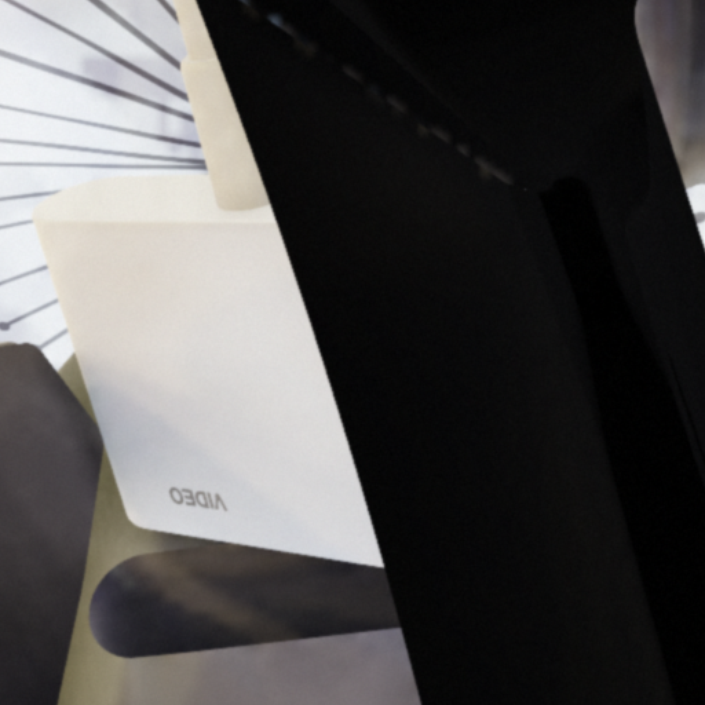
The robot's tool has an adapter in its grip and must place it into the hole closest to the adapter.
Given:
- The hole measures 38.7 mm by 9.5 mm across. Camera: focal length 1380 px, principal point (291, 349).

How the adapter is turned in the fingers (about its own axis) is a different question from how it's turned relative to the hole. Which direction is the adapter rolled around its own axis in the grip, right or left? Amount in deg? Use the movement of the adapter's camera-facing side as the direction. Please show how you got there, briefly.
Across its leading end, its midline runs from (138, 494) to (576, 558)
Square in the fingers, that would run from (96, 549) to (594, 495)
So it's rolled about 23° left
Final answer: 23° left
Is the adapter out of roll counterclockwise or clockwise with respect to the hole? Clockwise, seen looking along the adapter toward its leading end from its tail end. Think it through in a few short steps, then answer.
Across its leading end, its midline runs from (138, 494) to (576, 558)
Matched to the hole, that would run from (92, 558) to (593, 485)
So it's rolled about 27° clockwise
Final answer: Clockwise
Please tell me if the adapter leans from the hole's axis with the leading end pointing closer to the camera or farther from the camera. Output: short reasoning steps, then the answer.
Leading end at (335, 523)
30 mm back along its center line: (241, 139)
If it were straight, that would be at (239, 235)
The difference has a component of 119.4 px farther from the camera
At about 10.49 px/mm, that's 119.4 / 10.49 = 11.4 mm
Its tail end leans asin(11.4 / 30) = 22° that way, so its leading end points closer to the camera
Final answer: Closer
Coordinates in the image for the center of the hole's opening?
(327, 581)
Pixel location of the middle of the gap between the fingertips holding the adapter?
(284, 323)
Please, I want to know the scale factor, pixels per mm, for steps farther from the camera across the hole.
10.9
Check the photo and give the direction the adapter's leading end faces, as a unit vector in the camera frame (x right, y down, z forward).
[0.22, 0.88, 0.41]
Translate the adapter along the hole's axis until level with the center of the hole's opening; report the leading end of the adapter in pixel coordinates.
(351, 571)
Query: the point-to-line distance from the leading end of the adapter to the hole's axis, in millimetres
2.0
